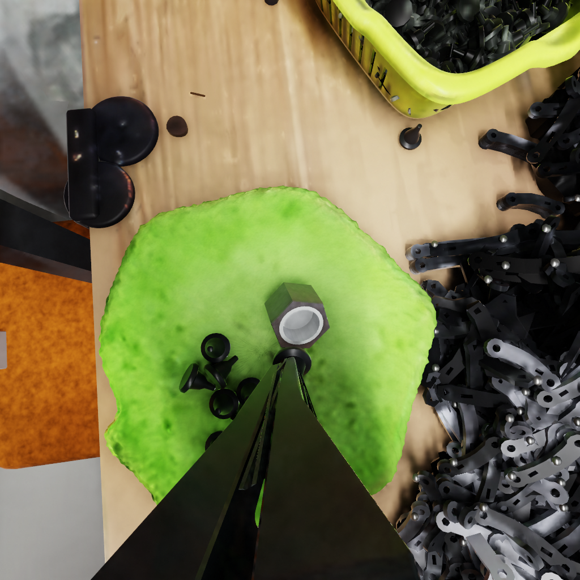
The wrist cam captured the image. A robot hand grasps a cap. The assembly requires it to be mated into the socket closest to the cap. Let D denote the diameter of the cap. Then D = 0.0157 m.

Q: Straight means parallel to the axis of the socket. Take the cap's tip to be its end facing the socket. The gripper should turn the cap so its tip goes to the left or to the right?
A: So the tip goes to the left.

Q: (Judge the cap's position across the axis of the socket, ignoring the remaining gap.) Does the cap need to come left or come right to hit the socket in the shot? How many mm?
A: Right, 10 mm

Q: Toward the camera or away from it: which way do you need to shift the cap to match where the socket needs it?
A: Toward

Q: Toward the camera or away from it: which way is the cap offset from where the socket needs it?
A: Away
